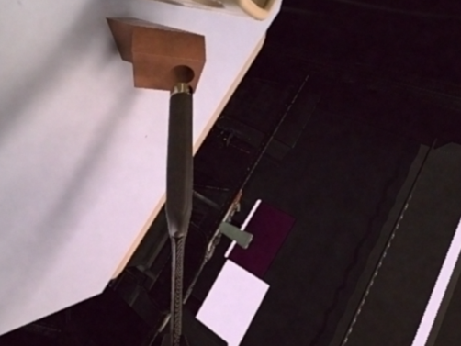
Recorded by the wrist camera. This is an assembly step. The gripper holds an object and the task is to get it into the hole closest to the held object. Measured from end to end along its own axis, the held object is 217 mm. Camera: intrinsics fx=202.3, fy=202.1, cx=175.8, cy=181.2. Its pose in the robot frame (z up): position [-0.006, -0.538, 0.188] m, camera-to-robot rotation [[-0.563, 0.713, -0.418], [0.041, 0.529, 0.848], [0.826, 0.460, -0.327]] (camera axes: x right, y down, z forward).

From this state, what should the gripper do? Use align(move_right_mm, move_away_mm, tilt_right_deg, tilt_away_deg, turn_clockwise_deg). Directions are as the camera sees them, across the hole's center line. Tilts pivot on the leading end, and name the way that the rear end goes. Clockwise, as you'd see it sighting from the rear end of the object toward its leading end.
align(0.2, -0.1, 0, -2, 0)
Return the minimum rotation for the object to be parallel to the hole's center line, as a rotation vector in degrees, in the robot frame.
[1, 0, -1]
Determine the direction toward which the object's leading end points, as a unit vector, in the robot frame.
[-0.79, -0.34, -0.52]
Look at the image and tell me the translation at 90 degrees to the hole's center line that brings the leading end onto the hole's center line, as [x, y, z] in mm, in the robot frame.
[-0.1, -0.1, 0.2]
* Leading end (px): (181, 89)
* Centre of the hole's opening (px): (181, 75)
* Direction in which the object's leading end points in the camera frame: [0.00, -0.98, 0.21]
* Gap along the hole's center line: 13.2 mm
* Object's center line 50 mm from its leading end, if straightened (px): (182, 146)
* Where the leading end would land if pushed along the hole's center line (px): (181, 75)
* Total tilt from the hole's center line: 2 degrees
